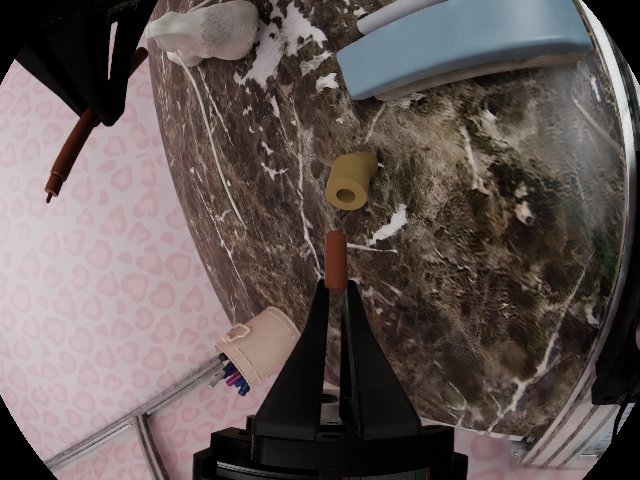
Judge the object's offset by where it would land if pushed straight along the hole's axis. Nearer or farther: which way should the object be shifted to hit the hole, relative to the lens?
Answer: Farther

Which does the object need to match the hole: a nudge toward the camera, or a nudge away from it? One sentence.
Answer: It needs a nudge away from the camera.

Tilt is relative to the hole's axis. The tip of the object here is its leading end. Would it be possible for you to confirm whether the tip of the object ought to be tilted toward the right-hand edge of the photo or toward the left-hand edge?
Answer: It ought to be tilted toward the right-hand edge.

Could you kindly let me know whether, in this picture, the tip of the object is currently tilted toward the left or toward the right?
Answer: The tip is tilted toward the left.

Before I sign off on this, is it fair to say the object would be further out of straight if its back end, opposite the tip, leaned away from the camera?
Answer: Yes

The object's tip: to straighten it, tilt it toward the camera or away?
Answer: Away, by 5°.

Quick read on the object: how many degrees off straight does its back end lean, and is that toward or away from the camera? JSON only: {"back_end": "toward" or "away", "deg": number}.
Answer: {"back_end": "away", "deg": 5}
